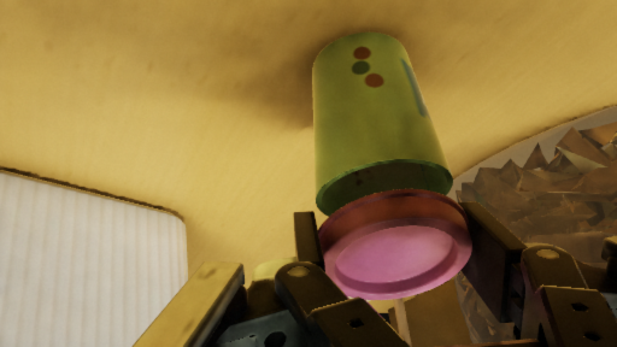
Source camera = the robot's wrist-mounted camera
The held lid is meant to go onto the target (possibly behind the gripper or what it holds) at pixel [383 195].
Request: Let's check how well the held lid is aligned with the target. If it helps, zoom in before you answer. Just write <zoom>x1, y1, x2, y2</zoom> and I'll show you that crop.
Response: <zoom>240, 90, 490, 340</zoom>
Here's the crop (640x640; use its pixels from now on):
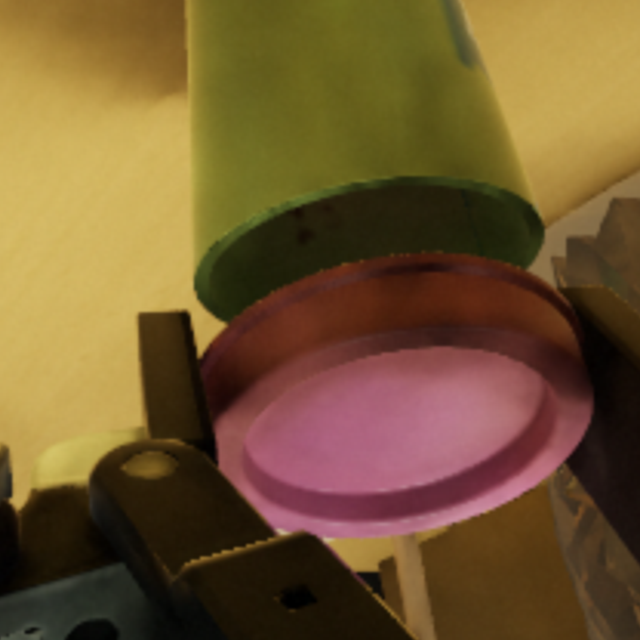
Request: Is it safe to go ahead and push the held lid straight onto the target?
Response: No. Tilt the held lid's tail end 2° left and 12° away from the camera, pivoting on its leading end. Move the held lid 0.6 mm right and 3.1 mm toward the camera. Then push it straight on.
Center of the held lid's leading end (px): (383, 379)
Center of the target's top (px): (367, 268)
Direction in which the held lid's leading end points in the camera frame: [-0.09, -0.74, 0.67]
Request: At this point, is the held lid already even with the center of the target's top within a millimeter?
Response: No
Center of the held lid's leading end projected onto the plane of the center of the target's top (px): (365, 279)
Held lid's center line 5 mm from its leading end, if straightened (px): (390, 417)
